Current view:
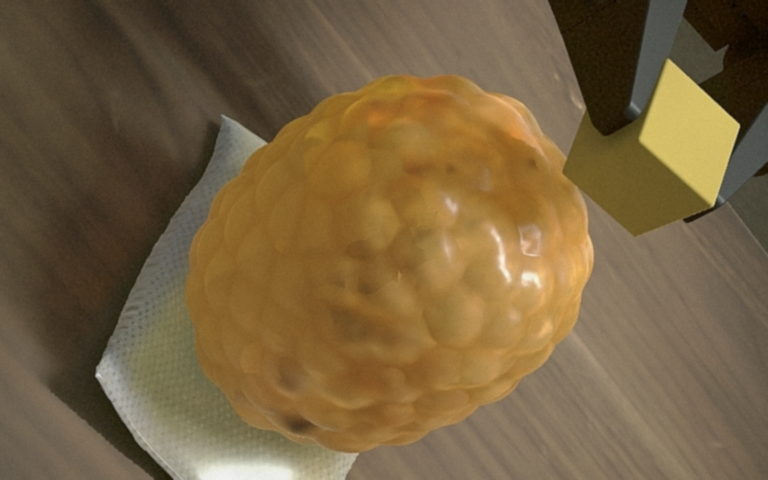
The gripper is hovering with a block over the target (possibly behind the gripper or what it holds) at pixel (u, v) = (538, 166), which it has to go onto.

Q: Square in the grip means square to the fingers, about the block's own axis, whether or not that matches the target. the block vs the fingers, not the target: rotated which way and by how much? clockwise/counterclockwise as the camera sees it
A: counterclockwise, 6°
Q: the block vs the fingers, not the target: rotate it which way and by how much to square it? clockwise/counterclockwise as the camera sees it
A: clockwise, 6°
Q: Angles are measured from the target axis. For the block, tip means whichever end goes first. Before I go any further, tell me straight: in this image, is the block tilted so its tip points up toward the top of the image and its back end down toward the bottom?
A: Yes
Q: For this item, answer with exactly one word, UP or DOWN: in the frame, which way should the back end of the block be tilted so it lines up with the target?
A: UP
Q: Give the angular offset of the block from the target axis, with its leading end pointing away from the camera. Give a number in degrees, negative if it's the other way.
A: 7
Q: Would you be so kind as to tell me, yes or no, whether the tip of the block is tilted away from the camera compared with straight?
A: Yes
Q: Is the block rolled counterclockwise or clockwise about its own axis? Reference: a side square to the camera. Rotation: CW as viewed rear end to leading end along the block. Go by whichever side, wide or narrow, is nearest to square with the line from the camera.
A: Counterclockwise
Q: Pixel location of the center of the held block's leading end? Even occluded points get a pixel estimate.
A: (612,165)
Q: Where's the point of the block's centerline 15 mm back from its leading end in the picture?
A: (660,145)
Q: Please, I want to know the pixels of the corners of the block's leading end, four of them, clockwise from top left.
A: (590,92), (663,157), (634,239), (559,173)
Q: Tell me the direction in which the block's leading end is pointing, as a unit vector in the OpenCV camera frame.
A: [-0.62, 0.27, 0.74]
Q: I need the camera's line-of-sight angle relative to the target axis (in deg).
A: 54
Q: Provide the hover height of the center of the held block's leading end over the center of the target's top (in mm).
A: 19
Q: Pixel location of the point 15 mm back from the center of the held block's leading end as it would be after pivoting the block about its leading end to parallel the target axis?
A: (662,139)
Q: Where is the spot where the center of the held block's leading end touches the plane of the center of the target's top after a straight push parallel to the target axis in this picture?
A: (552,197)
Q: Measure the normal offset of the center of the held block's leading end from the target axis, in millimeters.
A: 8
